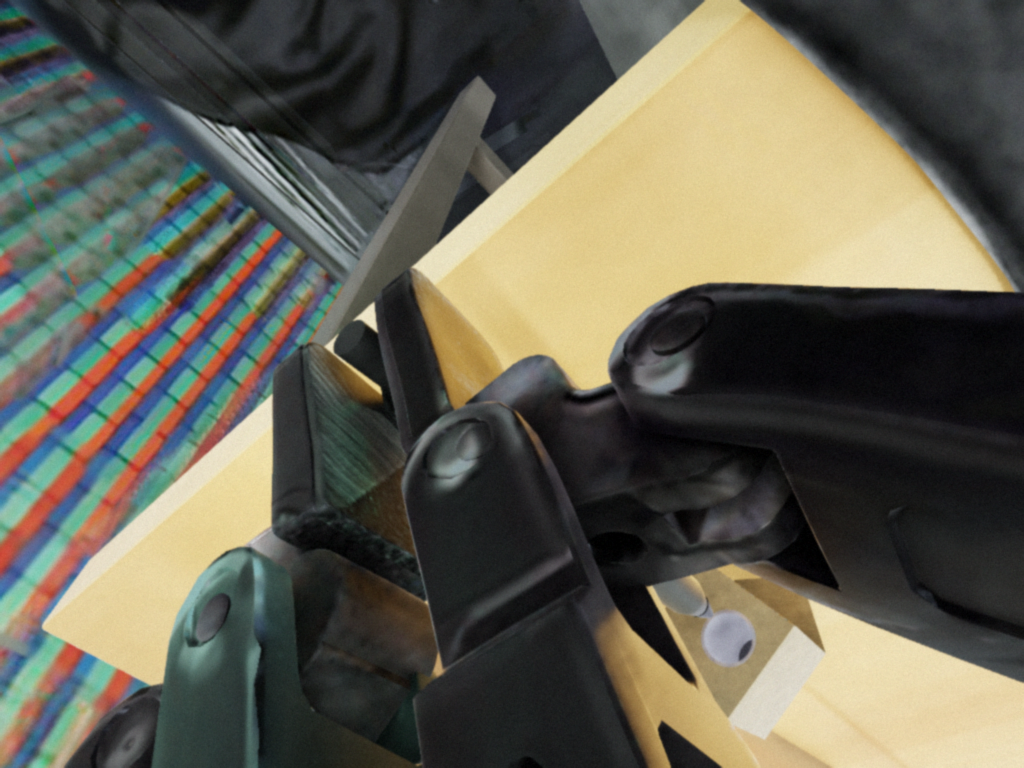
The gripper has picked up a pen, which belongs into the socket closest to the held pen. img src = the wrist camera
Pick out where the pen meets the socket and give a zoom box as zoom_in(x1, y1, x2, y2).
zoom_in(660, 550, 790, 680)
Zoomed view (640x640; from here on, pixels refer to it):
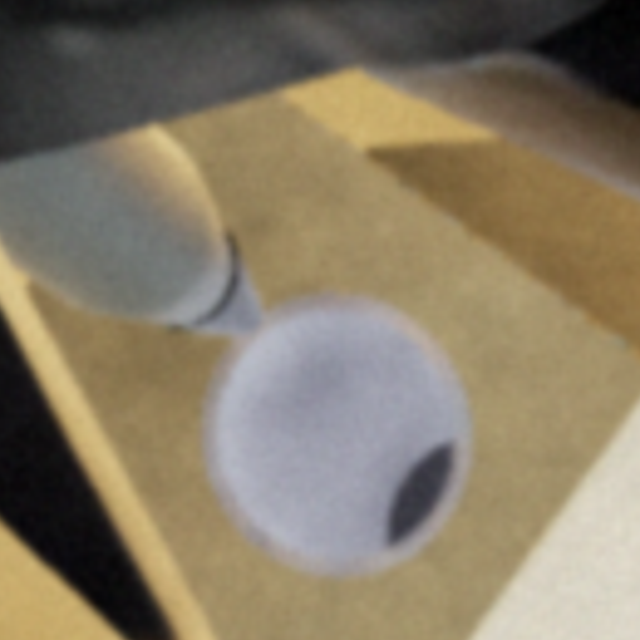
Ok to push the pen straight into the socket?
No. Shift the pen 4.2 mm toward the bottom of the picture. Then push it straight in.
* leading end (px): (243, 316)
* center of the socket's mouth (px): (334, 432)
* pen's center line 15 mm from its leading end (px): (141, 237)
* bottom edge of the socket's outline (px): (357, 559)
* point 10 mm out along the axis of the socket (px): (272, 388)
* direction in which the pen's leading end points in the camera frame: [0.56, 0.50, 0.66]
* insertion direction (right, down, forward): [0.56, 0.49, 0.67]
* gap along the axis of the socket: 9.9 mm
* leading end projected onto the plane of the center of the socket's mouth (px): (304, 361)
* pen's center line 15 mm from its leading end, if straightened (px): (142, 242)
